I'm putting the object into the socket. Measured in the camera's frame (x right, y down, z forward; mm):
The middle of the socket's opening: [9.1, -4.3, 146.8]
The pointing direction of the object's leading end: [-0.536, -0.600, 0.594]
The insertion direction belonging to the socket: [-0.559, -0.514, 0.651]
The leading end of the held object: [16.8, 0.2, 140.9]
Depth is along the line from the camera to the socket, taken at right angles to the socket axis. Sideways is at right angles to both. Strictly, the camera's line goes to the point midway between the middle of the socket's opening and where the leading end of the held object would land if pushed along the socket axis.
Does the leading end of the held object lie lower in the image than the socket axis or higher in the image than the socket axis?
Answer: higher
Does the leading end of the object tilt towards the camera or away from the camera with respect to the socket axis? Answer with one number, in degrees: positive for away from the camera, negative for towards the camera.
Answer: -4
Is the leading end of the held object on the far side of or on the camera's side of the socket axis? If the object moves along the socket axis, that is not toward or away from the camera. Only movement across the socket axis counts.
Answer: far side
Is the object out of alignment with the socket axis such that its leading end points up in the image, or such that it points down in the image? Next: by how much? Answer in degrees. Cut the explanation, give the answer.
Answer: up, 5 degrees
